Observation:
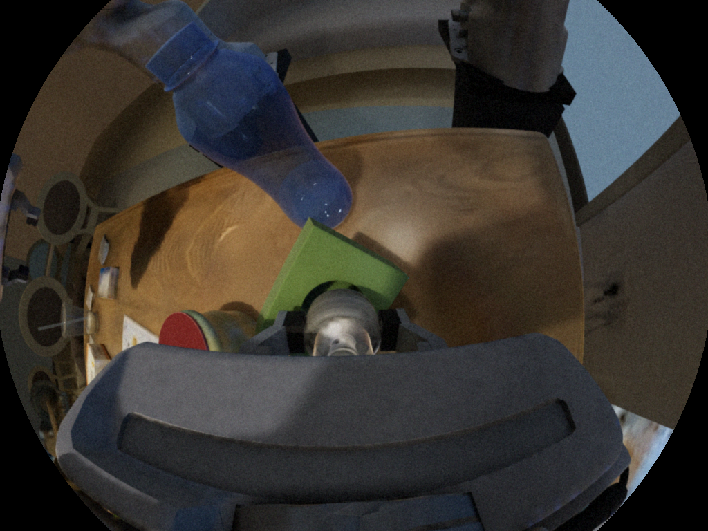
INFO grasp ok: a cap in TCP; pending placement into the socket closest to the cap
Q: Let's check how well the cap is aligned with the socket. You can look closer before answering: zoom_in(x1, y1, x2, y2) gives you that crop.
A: zoom_in(240, 260, 370, 390)
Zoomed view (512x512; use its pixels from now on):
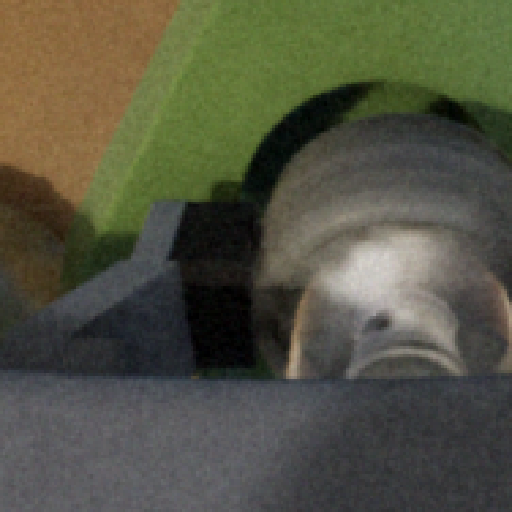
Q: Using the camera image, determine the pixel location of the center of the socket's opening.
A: [372, 200]
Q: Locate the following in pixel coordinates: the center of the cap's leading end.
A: [400, 230]
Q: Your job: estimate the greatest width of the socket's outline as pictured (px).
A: 261 px
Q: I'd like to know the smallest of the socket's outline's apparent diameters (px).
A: 220 px
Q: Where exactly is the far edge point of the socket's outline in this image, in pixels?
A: [410, 296]
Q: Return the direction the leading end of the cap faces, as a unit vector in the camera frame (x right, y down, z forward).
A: [-0.06, -0.35, 0.93]
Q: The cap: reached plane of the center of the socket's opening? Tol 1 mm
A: No
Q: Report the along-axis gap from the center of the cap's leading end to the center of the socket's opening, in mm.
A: 13.0 mm
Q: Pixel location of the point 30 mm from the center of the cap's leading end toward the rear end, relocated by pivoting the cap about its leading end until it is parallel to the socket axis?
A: [453, 359]
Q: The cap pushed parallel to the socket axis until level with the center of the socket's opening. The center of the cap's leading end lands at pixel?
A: [383, 187]
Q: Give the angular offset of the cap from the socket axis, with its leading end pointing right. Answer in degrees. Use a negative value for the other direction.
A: 10.7
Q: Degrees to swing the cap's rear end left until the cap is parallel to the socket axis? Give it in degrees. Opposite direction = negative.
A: -10.7
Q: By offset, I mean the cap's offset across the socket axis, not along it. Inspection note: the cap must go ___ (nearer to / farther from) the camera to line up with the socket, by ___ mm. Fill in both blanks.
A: Farther from, 1.7 mm
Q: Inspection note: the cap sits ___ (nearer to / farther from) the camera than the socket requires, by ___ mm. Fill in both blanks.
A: Nearer to, 1.7 mm
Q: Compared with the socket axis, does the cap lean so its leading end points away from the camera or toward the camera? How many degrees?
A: Away, 3.6 deg
